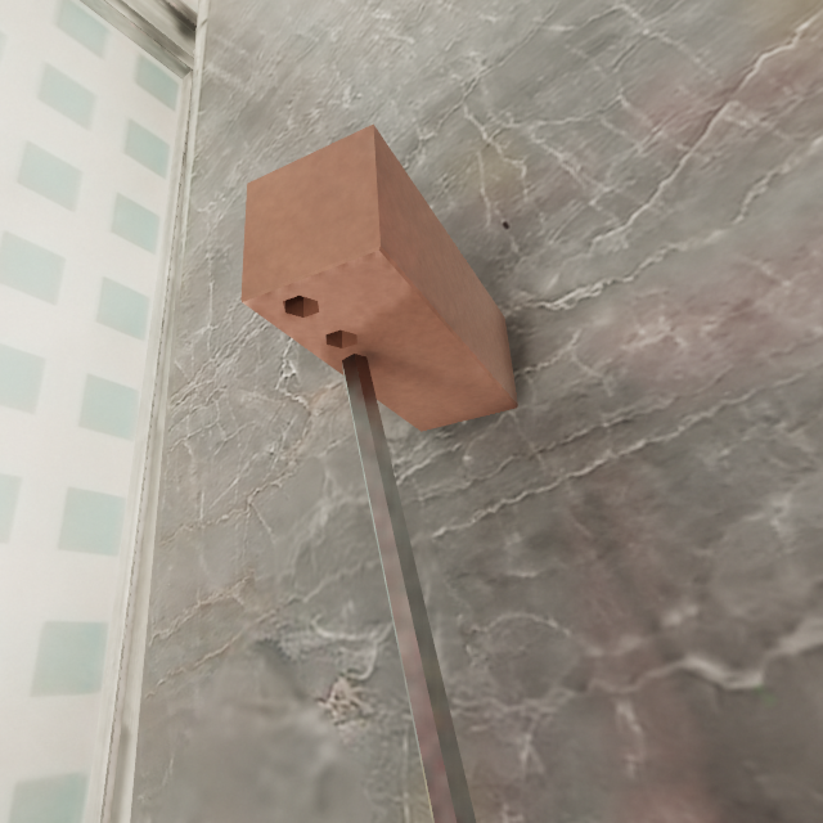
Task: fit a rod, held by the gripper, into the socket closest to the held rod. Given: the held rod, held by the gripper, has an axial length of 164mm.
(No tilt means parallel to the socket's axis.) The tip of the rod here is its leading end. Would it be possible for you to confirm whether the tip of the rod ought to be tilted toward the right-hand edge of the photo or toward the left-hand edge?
It ought to be tilted toward the right-hand edge.
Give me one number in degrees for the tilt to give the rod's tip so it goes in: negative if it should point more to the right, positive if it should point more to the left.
-7°
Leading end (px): (354, 363)
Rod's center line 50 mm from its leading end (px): (413, 632)
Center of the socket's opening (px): (341, 339)
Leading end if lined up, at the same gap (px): (341, 354)
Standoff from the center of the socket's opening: 3 mm
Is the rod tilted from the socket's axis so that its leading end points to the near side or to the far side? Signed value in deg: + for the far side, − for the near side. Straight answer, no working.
15
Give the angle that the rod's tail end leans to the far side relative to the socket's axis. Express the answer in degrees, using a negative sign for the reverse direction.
-15
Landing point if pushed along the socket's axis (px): (354, 348)
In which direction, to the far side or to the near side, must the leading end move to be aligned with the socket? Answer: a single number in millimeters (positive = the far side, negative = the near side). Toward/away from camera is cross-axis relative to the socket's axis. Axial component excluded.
-3
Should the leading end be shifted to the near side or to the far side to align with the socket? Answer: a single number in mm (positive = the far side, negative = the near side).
-3
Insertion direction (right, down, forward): [-0.07, -0.91, 0.40]
